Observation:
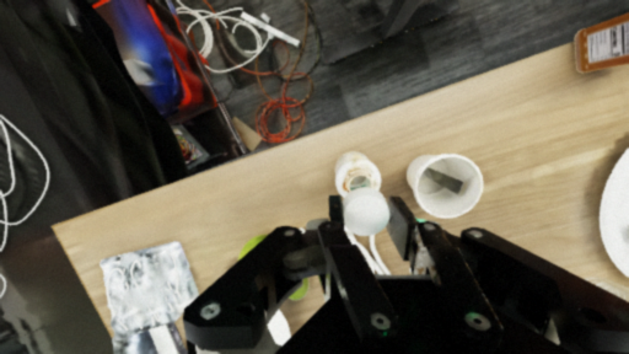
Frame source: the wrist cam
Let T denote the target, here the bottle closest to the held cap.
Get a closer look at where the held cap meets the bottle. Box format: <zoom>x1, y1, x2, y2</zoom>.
<zoom>270, 130, 400, 260</zoom>
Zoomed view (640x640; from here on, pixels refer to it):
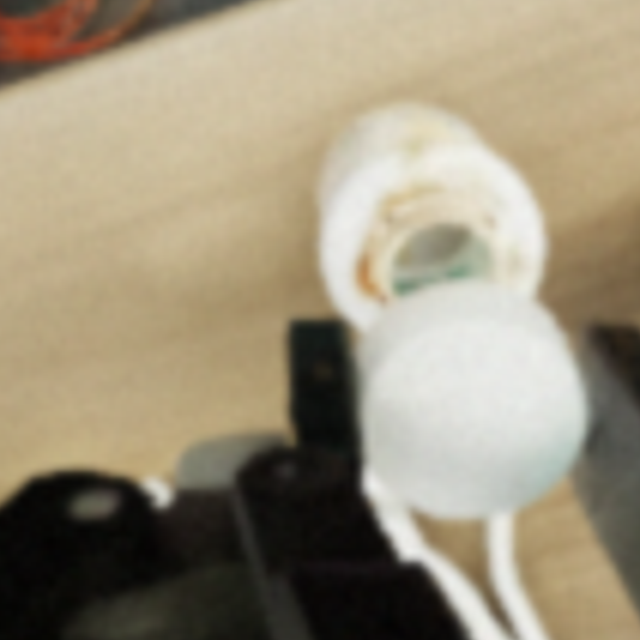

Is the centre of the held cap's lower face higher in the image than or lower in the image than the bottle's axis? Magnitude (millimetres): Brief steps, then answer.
Leading end at (459, 379), bottle at (443, 277)
Gap along the axis ≈ 71.7 mm
Pushed straight on, it lands at (417, 254)
Its miss has a component of 22.5 px toward the top of the picture
Scale that way ≈ 5.6 px/mm
Offset = 22.5 / 5.6 = 4.0 mm
Answer: Higher, 4.0 mm

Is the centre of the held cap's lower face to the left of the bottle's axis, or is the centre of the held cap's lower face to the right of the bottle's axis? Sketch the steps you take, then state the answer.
Leading end at (459, 379), bottle at (443, 277)
Gap along the axis ≈ 71.7 mm
Pushed straight on, it lands at (417, 254)
Its miss has a component of 27.1 px left
Scale that way ≈ 5.79 px/mm
Offset = 27.1 / 5.79 = 4.7 mm
Answer: Left

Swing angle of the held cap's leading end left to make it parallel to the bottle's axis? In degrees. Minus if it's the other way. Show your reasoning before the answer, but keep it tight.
Leading end at (459, 379)
10 mm back along its center line: (471, 420)
If it were straight, that would be at (467, 405)
The difference has a component of 4.2 px right
At about 8.73 px/mm, that's 4.2 / 8.73 = 0.5 mm
Its tail end leans asin(0.5 / 10) = 3° that way, so its leading end points left
Answer: -3

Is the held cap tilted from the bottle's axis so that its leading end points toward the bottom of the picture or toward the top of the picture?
Up
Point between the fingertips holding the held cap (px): (451, 388)
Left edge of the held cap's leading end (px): (347, 379)
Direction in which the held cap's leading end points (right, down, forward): [0.02, -0.38, 0.93]
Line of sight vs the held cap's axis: 30°
